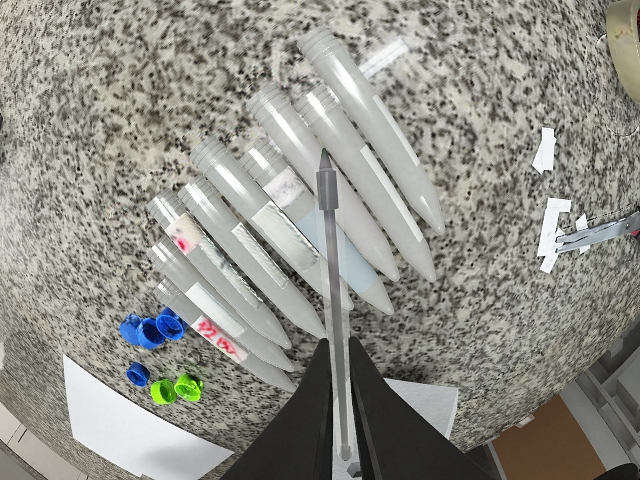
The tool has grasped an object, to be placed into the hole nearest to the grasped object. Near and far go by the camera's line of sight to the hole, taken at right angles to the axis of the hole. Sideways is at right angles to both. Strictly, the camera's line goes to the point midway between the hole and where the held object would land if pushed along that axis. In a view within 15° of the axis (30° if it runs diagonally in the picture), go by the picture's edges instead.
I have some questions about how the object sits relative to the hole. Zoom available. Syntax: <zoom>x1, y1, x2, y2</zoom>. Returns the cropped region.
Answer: <zoom>300, 380, 400, 480</zoom>
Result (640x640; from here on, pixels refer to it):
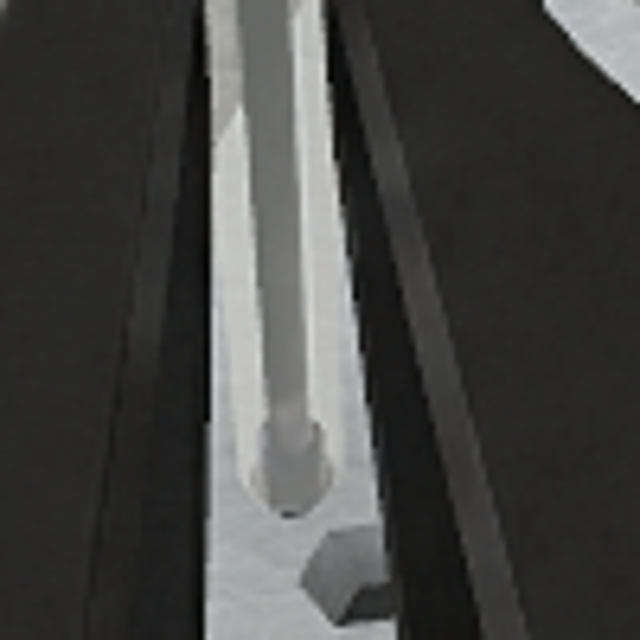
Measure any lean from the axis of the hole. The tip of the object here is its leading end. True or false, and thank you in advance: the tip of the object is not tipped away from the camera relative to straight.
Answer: True
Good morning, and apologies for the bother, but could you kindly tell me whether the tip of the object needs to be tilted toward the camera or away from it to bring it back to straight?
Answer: Away
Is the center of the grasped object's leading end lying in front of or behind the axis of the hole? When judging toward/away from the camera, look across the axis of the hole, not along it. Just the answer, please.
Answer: behind
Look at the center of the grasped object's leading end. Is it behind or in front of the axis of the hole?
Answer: behind
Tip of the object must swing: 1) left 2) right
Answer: 2
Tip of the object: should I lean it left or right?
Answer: Right.
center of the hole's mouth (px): [364, 573]
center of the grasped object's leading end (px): [292, 488]
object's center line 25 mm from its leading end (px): [282, 318]
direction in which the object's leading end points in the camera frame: [0.08, 0.96, 0.27]
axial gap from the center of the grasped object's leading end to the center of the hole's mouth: 14 mm
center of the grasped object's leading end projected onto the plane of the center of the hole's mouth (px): [327, 548]
